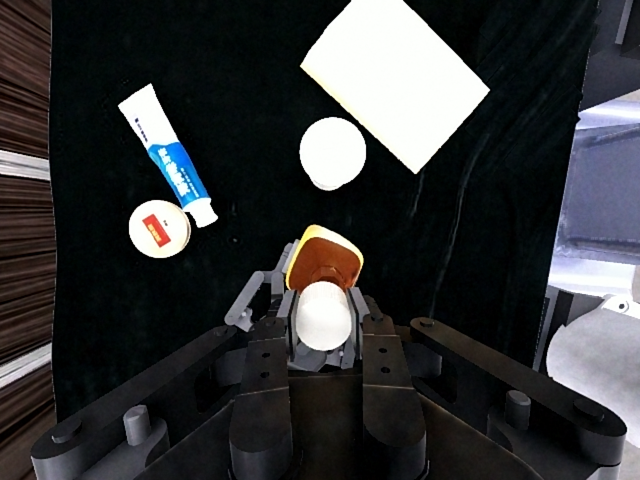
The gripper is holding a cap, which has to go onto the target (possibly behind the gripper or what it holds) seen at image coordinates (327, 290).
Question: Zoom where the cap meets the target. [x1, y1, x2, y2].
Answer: [270, 260, 370, 360]
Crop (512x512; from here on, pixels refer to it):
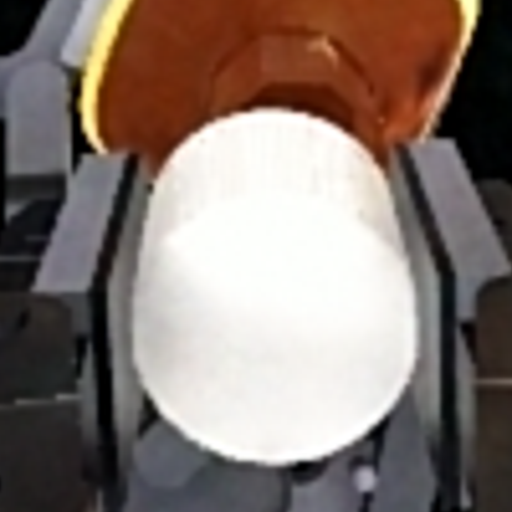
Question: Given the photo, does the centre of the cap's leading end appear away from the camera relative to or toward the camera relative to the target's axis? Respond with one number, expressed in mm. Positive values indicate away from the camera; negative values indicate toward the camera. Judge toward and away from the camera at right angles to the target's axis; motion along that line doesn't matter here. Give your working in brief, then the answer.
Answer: Leading end at (270, 229), target at (296, 157)
Gap along the axis ≈ 14.8 mm
Pushed straight on, it lands at (267, 189)
Its miss has a component of 28.5 px away from the camera
Scale that way ≈ 7.66 px/mm
Offset = 28.5 / 7.66 = 3.7 mm
Answer: 3.7
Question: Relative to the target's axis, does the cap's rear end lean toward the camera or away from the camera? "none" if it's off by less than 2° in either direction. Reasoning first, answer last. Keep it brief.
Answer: If it were straight, the cap would be seen about 20° from end-on
It's seen about 24° from end-on
Its rear end leans 24 - 20 = 4° away from the camera, so its leading end points toward the camera
Answer: Away
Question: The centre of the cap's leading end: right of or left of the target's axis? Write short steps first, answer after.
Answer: Leading end at (270, 229), target at (296, 157)
Gap along the axis ≈ 14.8 mm
Pushed straight on, it lands at (267, 189)
Its miss has a component of 32.7 px left
Scale that way ≈ 7.87 px/mm
Offset = 32.7 / 7.87 = 4.2 mm
Answer: Left
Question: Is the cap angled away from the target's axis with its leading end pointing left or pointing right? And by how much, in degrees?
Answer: Right, 1°
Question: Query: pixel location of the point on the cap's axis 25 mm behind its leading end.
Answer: (275, 333)
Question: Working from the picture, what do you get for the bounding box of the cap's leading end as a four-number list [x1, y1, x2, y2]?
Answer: [146, 110, 394, 344]
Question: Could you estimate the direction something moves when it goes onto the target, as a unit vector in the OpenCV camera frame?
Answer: [-0.02, -0.10, 0.99]
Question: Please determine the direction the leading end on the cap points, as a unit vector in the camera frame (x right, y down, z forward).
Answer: [-0.01, -0.17, 0.99]
